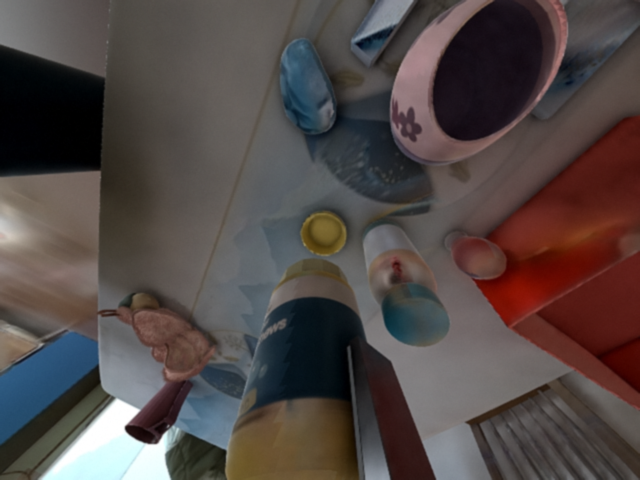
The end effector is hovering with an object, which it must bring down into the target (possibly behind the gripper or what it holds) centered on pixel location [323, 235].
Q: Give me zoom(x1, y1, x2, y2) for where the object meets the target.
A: zoom(110, 100, 490, 480)
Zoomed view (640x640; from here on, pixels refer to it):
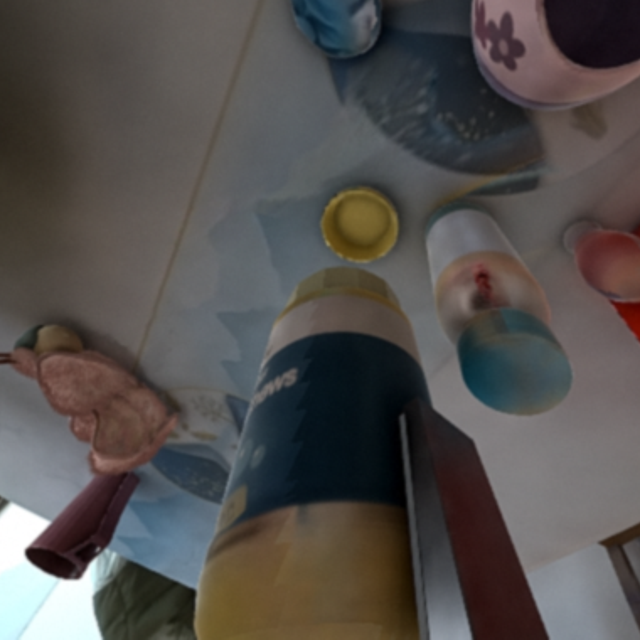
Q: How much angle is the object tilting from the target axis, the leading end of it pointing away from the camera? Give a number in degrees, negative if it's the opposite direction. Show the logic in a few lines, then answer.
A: If it were straight, the object would be seen about 38° from end-on
It's seen about 41° from end-on
Its tail end leans 41 - 38 = 3° away from the camera, so its leading end points towards the camera
=> -3
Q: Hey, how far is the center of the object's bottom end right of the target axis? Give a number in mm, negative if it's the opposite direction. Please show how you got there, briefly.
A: Leading end at [343, 311], target at [358, 227]
Gap along the axis ≈ 107.0 mm
Pushed straight in, it lands at [366, 228]
Its miss has a component of 7.0 px right
Scale that way ≈ 1.28 px/mm
Offset = 7.0 / 1.28 = 5.5 mm
=> +5.5
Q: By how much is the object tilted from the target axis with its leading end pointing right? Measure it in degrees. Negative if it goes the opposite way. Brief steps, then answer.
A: Leading end at [343, 311]
50 mm back along its center line: [342, 407]
If it were straight, that would be at [319, 399]
The difference has a component of 24.8 px right
At about 2.87 px/mm, that's 24.8 / 2.87 = 8.6 mm
Its tail end leans asin(8.6 / 50) = 10° that way, so its leading end points left
=> -10
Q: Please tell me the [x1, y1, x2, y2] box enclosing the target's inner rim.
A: [324, 193, 394, 259]
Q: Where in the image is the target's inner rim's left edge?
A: [324, 217]
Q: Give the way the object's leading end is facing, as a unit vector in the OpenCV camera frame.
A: [-0.02, -0.47, 0.88]
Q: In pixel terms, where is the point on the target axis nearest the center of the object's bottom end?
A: [332, 310]
